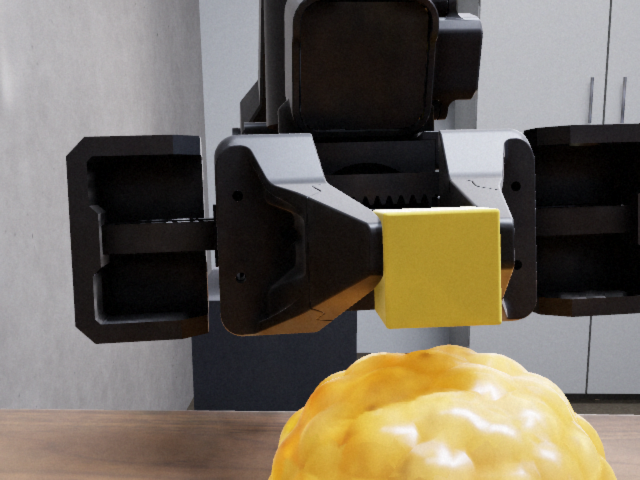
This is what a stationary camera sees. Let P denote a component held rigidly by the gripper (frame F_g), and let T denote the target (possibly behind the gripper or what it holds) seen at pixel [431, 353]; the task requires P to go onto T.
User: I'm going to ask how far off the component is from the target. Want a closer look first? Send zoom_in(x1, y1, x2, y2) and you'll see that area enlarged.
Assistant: zoom_in(270, 150, 560, 440)
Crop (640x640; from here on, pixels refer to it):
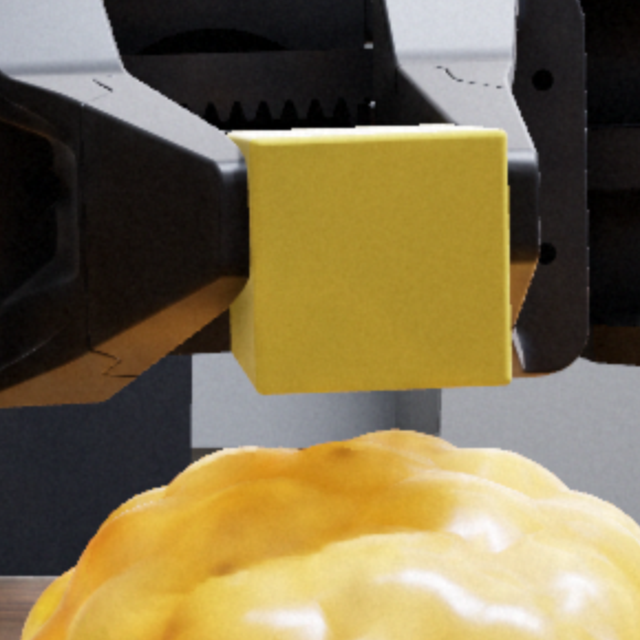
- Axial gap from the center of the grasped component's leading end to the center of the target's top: 9.4 mm
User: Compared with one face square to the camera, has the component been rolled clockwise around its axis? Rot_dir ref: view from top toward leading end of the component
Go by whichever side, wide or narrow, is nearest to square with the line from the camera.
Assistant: No
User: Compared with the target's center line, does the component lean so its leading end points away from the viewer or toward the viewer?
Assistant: Toward
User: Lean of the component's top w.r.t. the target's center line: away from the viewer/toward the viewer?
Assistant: Away
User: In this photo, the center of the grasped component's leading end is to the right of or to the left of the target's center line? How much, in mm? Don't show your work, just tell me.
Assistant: 0.4 mm right
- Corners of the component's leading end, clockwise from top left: x=230, y=355, x=453, y=347, x=513, y=386, x=256, y=396
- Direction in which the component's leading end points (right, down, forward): [0.03, 1.00, 0.06]
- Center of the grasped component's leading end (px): x=362, y=370
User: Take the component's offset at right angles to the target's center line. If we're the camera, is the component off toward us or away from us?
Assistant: toward us
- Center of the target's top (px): x=356, y=448
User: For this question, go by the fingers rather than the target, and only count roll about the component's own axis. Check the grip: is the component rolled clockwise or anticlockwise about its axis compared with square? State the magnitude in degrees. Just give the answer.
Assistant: 6° clockwise
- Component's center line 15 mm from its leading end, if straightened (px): x=365, y=227
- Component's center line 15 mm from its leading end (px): x=358, y=224
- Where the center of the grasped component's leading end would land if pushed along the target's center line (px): x=360, y=457
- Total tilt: 7°
